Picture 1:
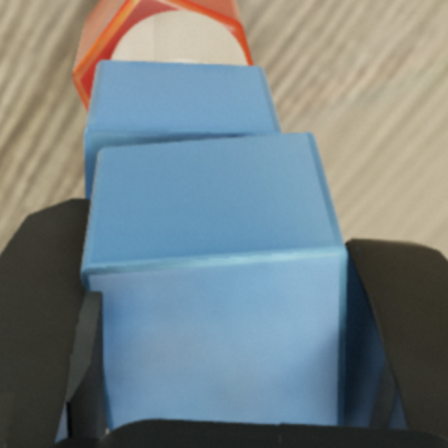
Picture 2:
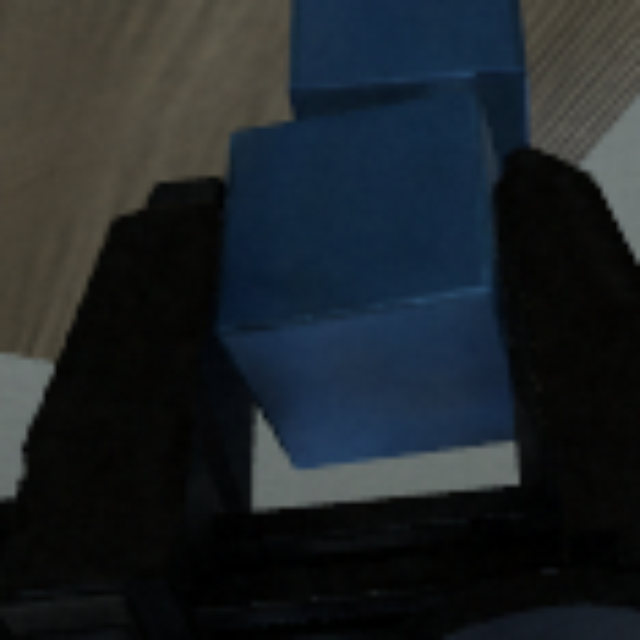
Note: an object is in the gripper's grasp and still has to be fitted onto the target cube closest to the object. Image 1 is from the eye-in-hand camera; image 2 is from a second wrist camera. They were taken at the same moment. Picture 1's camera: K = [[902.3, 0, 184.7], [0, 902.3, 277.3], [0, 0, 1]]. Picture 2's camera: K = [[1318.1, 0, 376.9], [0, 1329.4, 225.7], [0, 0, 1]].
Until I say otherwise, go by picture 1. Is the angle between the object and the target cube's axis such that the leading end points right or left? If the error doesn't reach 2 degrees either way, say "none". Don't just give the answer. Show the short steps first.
Leading end at (212, 230)
20 mm back along its center line: (218, 315)
If it were straight, that would be at (220, 307)
The difference has a component of 2.8 px left
At about 7.91 px/mm, that's 2.8 / 7.91 = 0.4 mm
Its tail end leans asin(0.4 / 20) = 1° that way, so its leading end points right
Answer: none
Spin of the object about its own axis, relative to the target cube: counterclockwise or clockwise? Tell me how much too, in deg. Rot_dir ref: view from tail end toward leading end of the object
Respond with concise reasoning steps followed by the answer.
Across its leading end, its midline runs from (110, 237) to (316, 223)
Matched to the target cube, that would run from (109, 226) to (315, 234)
So it's rolled about 7° counterclockwise
Answer: Counterclockwise, 7 degrees
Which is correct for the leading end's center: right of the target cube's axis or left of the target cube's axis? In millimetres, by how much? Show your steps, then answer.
Leading end at (212, 230), target cube at (180, 222)
Gap along the axis ≈ 3.7 mm
Pushed straight on, it lands at (211, 218)
Its miss has a component of 31.3 px right
Scale that way ≈ 6.73 px/mm
Offset = 31.3 / 6.73 = 4.7 mm
Answer: Right, 4.7 mm
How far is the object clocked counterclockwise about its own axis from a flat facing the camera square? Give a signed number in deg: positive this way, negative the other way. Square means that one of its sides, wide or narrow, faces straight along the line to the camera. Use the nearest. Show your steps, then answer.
Across its leading end, its midline runs from (110, 237) to (316, 223)
Square to the camera, that would run from (110, 236) to (316, 223)
So it's rolled about 0°
Answer: 0
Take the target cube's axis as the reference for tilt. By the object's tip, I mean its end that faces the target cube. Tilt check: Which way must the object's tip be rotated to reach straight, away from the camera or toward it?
The tip must be rotated 4° away from the camera.
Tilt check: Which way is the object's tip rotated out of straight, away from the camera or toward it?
The tip is rotated 4° toward the camera.
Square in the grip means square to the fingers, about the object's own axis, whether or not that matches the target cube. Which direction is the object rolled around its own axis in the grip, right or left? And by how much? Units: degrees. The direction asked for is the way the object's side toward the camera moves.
Left, 7 degrees
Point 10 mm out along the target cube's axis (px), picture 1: (182, 257)
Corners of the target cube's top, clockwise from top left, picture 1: (82, 126), (287, 133), (267, 307), (84, 302)
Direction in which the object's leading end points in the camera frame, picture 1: [-0.01, -0.59, 0.81]
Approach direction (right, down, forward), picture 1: [-0.02, -0.53, 0.85]
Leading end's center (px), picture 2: (380, 191)
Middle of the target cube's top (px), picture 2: (415, 160)
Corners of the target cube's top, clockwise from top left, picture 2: (282, 89), (529, 70), (532, 221), (318, 236)
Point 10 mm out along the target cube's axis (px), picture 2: (417, 225)
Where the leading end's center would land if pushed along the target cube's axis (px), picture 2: (380, 167)
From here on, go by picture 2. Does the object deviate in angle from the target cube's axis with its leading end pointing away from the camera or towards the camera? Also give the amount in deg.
Away, 4 degrees
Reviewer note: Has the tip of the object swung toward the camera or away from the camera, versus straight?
The tip has swung 4° away from the camera.
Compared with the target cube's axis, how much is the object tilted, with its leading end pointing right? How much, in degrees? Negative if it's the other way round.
0
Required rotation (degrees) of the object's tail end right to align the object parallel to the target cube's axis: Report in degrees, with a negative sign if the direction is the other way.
0
